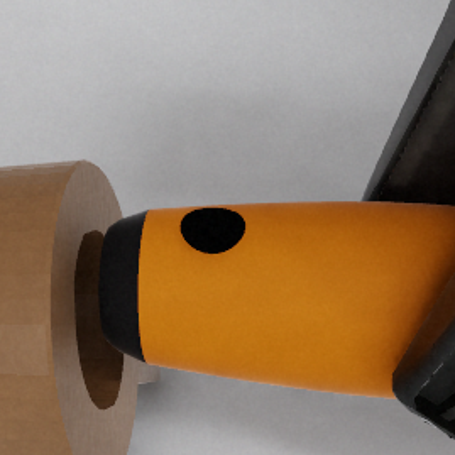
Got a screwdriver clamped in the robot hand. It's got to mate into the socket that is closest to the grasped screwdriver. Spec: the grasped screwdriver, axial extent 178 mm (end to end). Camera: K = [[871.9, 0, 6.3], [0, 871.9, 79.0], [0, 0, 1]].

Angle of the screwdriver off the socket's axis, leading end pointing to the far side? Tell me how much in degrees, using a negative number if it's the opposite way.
-4
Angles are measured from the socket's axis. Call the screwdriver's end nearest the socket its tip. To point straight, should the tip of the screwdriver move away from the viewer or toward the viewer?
away
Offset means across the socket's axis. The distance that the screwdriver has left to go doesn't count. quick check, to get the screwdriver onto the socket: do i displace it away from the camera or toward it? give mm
away from the camera, 9.0 mm
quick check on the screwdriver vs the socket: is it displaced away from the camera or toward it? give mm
toward the camera, 9.0 mm
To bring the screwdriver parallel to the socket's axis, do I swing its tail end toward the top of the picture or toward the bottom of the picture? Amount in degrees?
5° up
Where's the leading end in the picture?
[108, 283]
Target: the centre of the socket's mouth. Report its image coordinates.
[101, 317]
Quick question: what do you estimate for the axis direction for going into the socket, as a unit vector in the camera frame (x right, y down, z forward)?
[-0.93, 0.11, 0.36]
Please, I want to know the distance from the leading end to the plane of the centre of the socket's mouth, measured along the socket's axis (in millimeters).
4.0
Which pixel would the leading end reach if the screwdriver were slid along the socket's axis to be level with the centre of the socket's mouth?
[83, 283]
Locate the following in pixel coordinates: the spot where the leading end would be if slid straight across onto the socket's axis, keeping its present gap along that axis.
[125, 317]
